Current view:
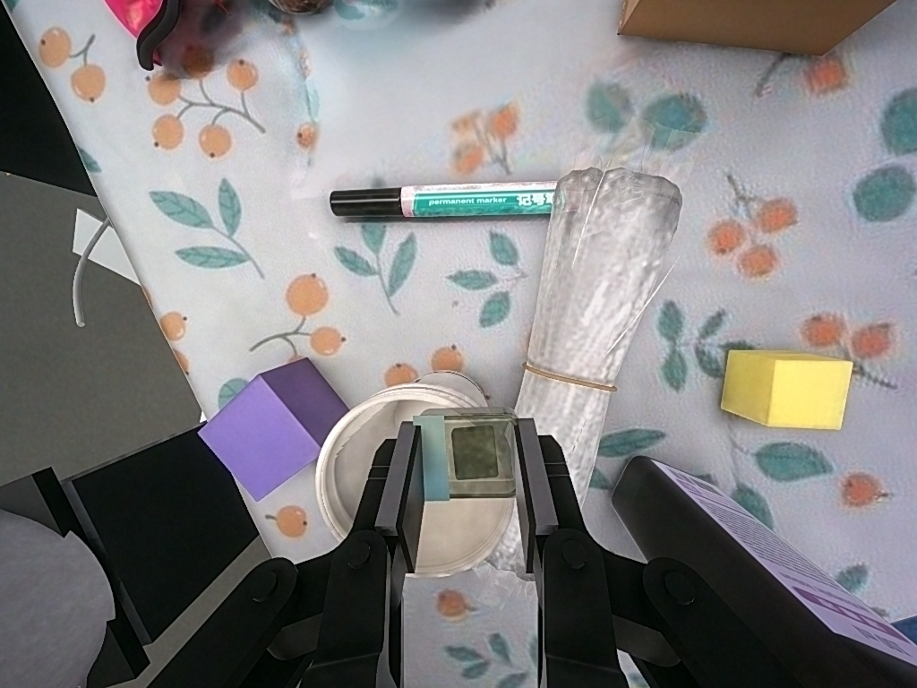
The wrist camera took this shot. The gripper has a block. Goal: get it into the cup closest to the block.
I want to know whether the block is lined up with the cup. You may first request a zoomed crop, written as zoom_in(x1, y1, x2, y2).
zoom_in(200, 170, 680, 650)
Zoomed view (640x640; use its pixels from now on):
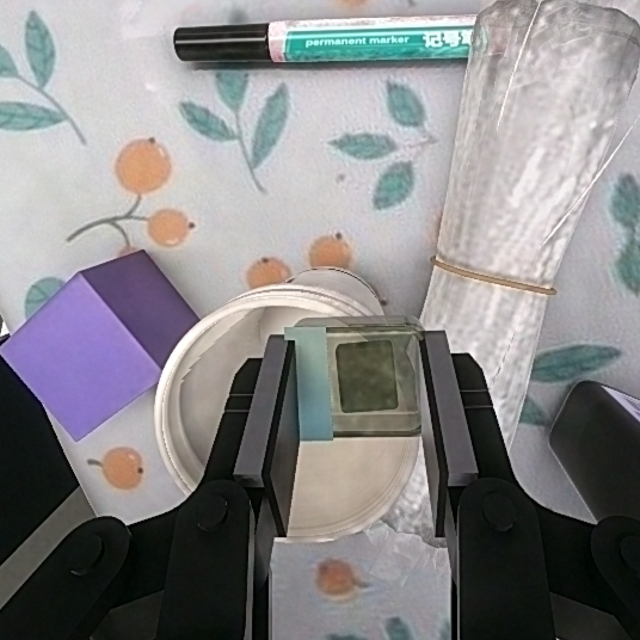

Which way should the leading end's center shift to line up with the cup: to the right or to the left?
left

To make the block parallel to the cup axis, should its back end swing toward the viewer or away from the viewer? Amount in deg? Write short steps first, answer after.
If it were straight, the block would be seen about 23° from end-on
It's seen about 18° from end-on
Its back end leans 23 - 18 = 5° toward the viewer, so its leading end points away from the viewer
=> away, 5 degrees

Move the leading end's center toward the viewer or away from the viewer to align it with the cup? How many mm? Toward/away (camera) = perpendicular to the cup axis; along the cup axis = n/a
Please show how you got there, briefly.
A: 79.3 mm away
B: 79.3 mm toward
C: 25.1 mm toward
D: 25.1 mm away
Leading end at [360, 364], cup at [284, 426]
Gap along the axis ≈ 2.9 mm
Pushed straight in, it lands at [360, 360]
Its miss has a component of 85.2 px toward the viewer
Scale that way ≈ 3.4 px/mm
Offset = 85.2 / 3.4 = 25.1 mm
=> D

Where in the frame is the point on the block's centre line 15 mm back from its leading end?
[357, 384]

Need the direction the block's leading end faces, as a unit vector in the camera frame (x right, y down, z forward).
[0.07, -0.03, 1.00]

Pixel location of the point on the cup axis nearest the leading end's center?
[282, 432]

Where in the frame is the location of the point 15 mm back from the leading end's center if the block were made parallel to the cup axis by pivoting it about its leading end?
[357, 390]

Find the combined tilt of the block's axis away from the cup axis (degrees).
5 degrees
